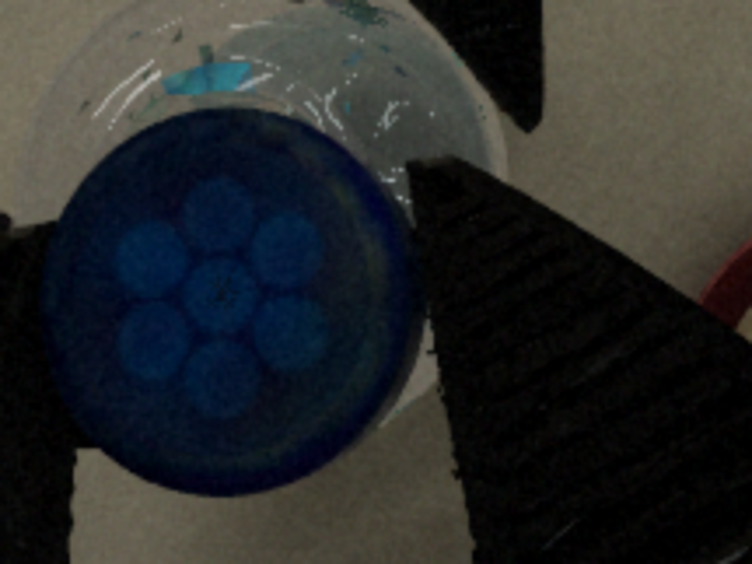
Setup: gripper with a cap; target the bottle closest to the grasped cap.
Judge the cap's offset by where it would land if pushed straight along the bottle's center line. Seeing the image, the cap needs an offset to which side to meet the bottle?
The left
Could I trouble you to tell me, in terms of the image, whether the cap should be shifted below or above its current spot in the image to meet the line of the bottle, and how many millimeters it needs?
Above, 6.2 mm
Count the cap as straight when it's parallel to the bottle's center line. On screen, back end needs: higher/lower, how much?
Lower, 5.7°
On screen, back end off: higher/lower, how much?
Higher, 5.7°
